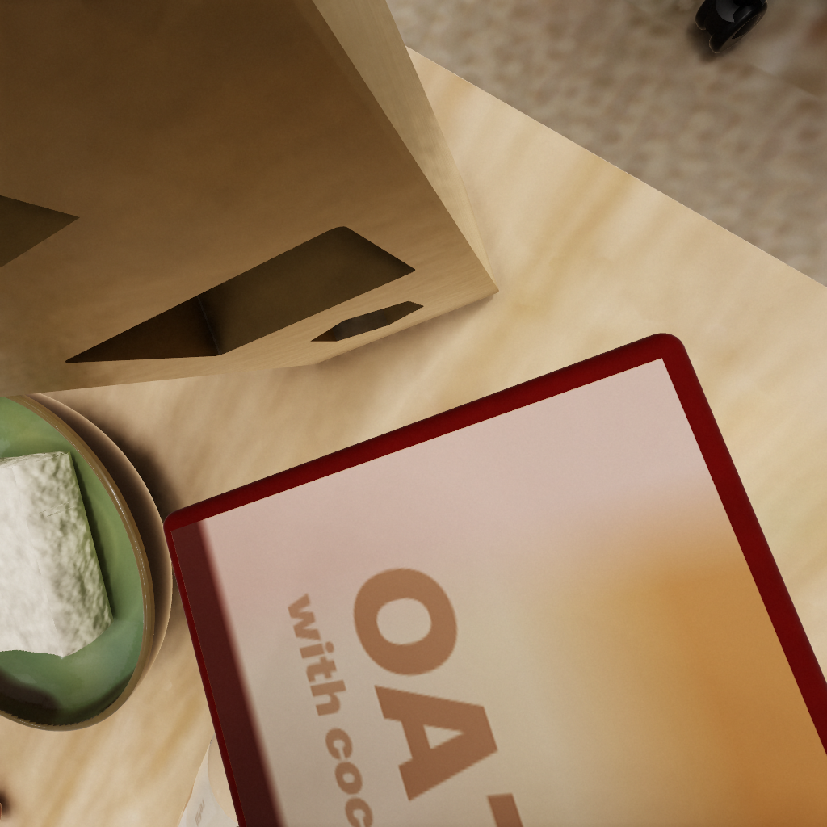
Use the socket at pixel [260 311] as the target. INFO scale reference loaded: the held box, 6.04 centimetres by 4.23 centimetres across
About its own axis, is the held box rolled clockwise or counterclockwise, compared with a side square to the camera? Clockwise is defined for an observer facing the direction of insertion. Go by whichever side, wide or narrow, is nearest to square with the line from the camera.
counterclockwise
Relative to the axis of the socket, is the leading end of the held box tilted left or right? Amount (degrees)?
2.1 deg right
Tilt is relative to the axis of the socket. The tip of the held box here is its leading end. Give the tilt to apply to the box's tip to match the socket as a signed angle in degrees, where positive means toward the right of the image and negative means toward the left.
-2.1°
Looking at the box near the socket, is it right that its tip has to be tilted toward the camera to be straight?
Yes
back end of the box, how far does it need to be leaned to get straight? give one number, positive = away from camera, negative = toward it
+10.4°
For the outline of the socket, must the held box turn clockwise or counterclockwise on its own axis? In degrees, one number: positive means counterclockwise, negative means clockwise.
0.9
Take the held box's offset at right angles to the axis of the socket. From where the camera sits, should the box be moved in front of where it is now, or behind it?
behind
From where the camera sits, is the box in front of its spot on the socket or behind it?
in front
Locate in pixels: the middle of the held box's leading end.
[424, 433]
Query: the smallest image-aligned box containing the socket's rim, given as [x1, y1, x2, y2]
[59, 223, 417, 363]
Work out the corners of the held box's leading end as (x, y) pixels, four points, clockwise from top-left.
[153, 517], [680, 322], [612, 374], [324, 476]
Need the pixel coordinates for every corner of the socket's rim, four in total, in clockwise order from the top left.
[59, 363], [341, 223], [417, 270], [218, 355]
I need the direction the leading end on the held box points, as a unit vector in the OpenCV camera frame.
[-0.32, -0.94, 0.12]
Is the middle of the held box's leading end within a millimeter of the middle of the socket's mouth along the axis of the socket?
no
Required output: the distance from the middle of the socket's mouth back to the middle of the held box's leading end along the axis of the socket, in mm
33
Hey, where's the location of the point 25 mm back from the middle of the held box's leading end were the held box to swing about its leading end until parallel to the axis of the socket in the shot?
[477, 586]
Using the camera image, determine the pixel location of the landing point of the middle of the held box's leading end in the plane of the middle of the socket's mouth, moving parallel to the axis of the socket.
[350, 220]
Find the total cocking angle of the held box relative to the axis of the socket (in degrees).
10.7
